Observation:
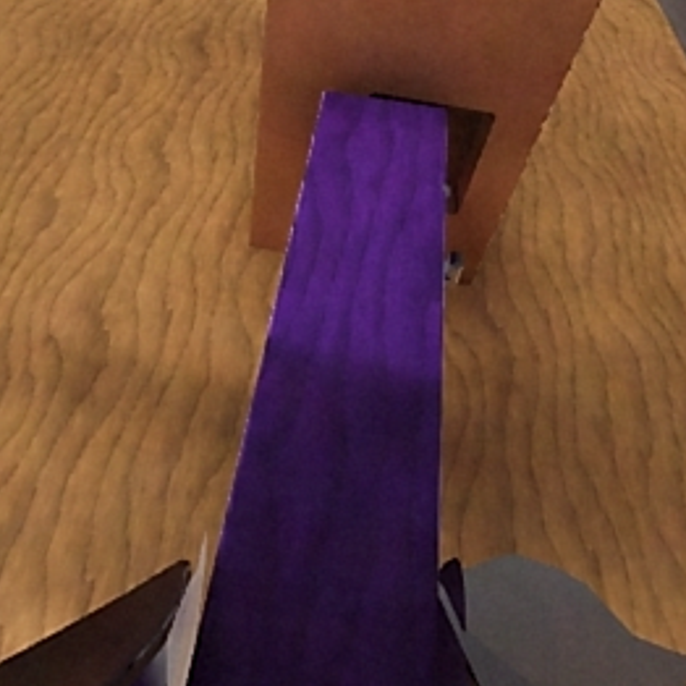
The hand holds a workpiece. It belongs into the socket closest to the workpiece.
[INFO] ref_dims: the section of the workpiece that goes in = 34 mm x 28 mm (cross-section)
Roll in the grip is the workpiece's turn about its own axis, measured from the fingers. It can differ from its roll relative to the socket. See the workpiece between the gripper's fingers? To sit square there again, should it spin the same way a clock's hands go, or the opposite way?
It should spin the same way as a clock's hands, by 3°.

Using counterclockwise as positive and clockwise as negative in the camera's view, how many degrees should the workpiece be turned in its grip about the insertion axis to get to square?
-3°
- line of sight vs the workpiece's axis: 44 deg
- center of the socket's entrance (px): x=417, y=157
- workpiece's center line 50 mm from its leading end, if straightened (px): x=358, y=331
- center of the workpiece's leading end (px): x=376, y=151

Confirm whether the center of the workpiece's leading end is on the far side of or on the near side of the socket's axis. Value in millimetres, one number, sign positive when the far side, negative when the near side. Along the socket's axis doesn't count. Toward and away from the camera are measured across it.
-5.4

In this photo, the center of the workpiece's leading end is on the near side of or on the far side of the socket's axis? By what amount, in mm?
near side, 5.4 mm
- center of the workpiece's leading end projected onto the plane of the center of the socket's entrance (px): x=377, y=138

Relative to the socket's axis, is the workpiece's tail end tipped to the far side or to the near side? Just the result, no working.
far side
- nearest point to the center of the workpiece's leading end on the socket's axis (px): x=416, y=170
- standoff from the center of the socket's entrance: 4.5 mm
